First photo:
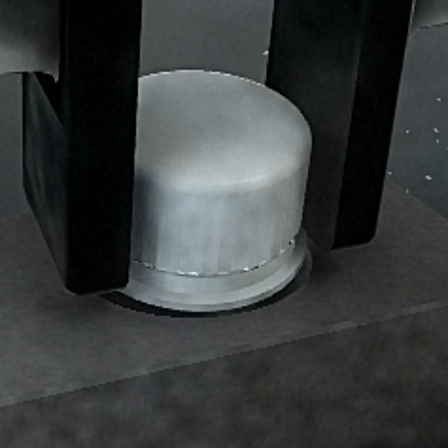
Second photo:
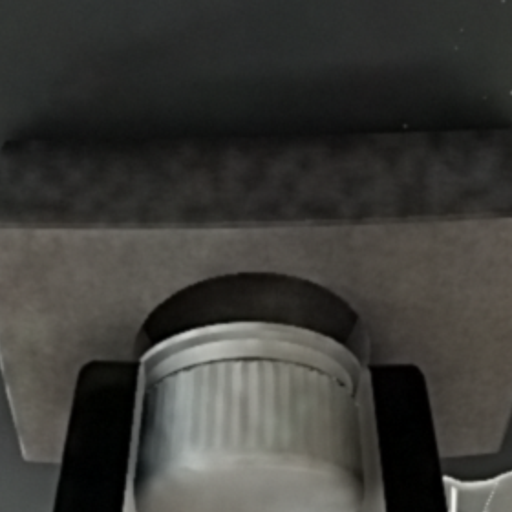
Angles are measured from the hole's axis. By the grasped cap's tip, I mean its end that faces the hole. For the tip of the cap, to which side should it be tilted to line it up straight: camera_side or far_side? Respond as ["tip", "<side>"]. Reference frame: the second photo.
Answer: ["tip", "far_side"]
